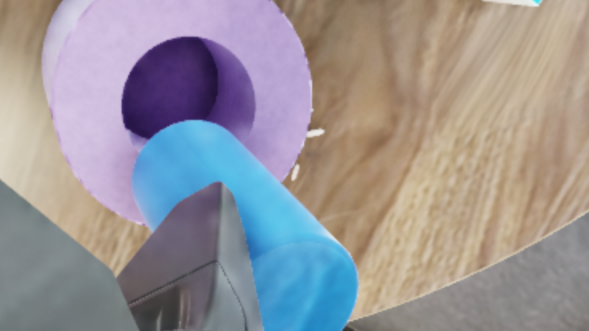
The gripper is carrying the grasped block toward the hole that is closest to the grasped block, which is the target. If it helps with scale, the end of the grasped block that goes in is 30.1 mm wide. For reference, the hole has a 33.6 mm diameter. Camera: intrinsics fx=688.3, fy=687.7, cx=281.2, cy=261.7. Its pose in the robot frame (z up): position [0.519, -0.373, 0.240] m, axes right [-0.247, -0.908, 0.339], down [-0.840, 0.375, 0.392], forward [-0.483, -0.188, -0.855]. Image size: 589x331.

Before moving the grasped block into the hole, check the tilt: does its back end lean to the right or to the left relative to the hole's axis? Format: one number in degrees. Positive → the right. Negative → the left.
4
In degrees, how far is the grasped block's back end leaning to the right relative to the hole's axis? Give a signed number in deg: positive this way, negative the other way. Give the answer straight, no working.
4
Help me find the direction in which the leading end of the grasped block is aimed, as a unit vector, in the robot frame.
[0.15, 0.03, -0.99]
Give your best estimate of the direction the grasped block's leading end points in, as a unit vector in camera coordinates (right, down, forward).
[-0.40, -0.50, 0.77]
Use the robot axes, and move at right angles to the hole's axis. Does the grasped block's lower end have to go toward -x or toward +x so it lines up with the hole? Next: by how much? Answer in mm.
14.7 mm +x
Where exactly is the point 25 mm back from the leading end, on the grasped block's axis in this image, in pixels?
(223, 222)
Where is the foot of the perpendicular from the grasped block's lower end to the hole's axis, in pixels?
(194, 112)
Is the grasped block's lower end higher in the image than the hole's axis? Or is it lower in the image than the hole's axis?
lower
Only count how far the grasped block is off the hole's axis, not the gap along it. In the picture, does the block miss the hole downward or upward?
It misses downward in the picture.
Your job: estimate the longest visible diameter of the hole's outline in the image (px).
138
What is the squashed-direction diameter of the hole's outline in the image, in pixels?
133
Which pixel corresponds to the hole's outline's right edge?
(256, 103)
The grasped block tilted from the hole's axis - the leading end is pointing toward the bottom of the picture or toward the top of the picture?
up
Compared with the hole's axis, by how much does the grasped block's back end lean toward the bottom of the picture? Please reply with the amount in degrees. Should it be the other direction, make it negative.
8
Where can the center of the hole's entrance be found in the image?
(190, 108)
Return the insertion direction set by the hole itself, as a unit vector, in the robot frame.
[0.00, 0.00, -1.00]
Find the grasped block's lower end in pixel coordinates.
(189, 176)
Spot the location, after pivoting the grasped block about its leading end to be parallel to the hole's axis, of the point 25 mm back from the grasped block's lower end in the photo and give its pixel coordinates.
(215, 209)
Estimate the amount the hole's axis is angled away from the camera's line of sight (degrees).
17
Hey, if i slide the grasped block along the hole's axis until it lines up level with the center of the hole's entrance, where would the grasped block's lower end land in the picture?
(185, 171)
